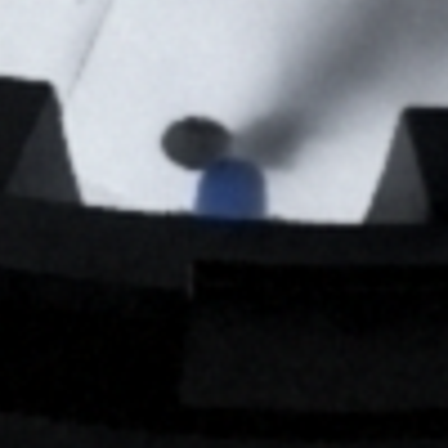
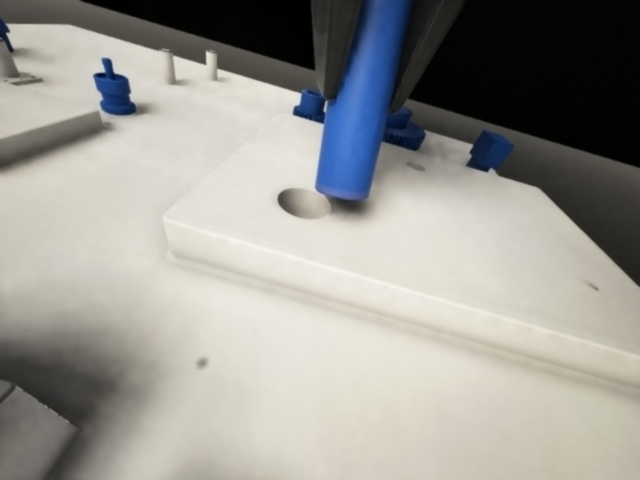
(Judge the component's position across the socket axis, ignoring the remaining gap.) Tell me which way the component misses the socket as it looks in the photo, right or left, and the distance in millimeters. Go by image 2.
Right, 10.0 millimeters
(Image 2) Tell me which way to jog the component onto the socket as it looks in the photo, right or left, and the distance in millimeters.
Left, 10.0 millimeters
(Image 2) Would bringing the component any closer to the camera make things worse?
Yes
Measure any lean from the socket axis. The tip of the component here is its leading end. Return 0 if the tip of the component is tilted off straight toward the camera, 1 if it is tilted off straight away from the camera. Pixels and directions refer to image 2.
0
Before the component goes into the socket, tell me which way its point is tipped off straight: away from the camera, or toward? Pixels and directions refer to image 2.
Toward
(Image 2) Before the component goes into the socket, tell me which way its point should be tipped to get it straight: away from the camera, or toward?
Away
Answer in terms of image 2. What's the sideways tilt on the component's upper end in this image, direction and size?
Left, 6°
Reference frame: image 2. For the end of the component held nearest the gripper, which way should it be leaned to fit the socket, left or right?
right
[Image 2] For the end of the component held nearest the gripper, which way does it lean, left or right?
left
